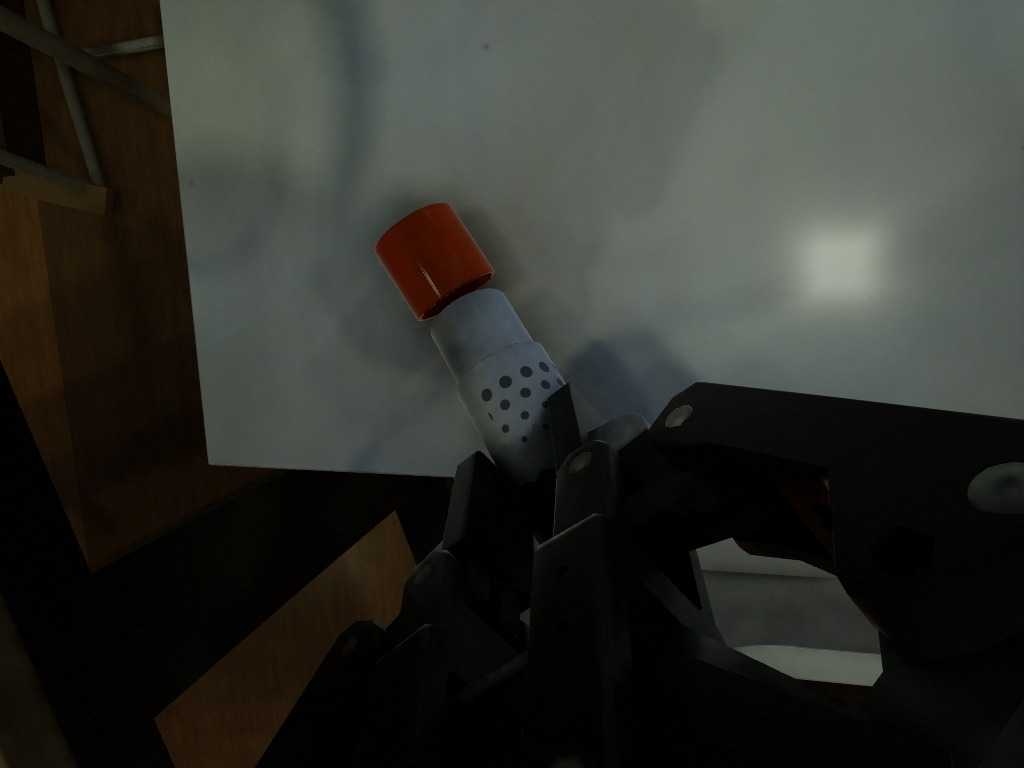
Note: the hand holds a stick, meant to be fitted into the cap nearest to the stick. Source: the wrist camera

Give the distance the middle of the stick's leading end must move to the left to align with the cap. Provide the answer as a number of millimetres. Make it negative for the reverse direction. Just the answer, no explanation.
0

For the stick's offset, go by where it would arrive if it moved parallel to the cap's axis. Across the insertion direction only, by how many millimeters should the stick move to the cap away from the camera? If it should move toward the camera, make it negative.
+10 mm

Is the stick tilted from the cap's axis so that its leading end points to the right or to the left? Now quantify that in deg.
right, 3°

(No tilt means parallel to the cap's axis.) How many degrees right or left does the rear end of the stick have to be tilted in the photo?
3° right.

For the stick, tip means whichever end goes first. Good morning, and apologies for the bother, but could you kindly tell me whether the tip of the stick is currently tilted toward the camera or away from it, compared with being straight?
Away

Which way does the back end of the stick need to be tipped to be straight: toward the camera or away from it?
The back end needs to be tipped away from the camera.

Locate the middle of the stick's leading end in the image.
(468, 316)

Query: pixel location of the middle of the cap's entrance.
(456, 296)

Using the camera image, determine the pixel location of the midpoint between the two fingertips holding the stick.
(540, 450)

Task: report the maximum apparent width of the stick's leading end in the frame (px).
83 px

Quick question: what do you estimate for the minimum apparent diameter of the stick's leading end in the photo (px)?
39 px

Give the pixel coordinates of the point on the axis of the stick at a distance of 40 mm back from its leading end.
(537, 435)

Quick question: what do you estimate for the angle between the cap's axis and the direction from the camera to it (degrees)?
82°

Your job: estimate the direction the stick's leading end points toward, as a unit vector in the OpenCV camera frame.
[-0.47, -0.81, 0.34]

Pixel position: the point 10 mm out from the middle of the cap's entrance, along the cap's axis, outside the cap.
(475, 325)

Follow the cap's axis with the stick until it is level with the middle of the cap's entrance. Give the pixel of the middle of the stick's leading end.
(453, 293)
